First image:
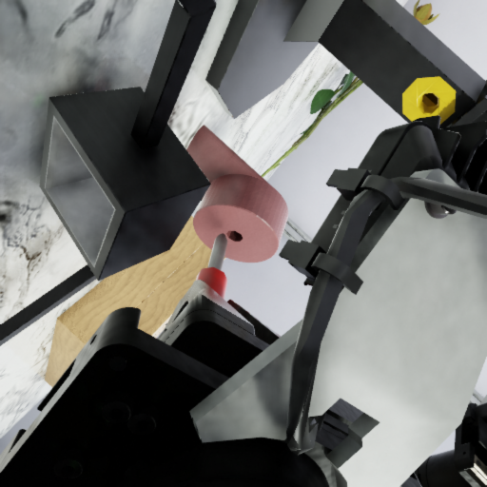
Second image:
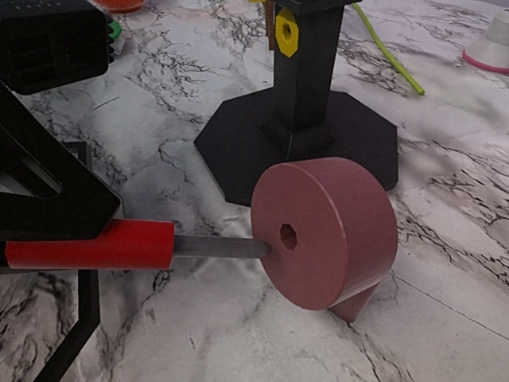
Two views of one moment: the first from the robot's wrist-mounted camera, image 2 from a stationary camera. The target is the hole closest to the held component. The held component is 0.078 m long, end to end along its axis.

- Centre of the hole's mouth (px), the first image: (234, 236)
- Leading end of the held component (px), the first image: (222, 235)
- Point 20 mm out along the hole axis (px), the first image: (223, 262)
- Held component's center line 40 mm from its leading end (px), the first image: (211, 283)
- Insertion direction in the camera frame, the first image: [0.30, -0.77, 0.56]
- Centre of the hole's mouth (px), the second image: (288, 236)
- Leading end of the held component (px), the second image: (270, 248)
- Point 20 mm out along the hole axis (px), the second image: (240, 250)
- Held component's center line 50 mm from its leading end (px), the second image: (126, 243)
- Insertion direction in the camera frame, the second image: [0.84, -0.15, 0.51]
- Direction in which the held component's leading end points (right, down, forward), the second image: [0.93, 0.11, 0.35]
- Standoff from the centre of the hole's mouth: 4.6 mm
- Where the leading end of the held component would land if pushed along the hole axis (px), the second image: (280, 245)
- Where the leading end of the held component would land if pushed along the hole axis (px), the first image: (225, 229)

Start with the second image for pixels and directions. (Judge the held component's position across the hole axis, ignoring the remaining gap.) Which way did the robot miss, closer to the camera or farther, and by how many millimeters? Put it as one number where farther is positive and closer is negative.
+6.8 mm

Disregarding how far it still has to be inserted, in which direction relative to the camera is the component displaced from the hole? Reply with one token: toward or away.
away

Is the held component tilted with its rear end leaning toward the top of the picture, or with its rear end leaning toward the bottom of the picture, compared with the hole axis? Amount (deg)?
Up, 17°

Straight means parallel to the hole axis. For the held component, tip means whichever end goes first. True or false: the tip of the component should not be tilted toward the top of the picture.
False

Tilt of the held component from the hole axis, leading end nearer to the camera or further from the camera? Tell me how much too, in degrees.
Nearer, 6°

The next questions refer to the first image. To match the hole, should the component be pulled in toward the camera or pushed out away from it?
Pushed out

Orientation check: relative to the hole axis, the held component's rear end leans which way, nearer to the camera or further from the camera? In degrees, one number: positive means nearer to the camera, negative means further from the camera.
+17
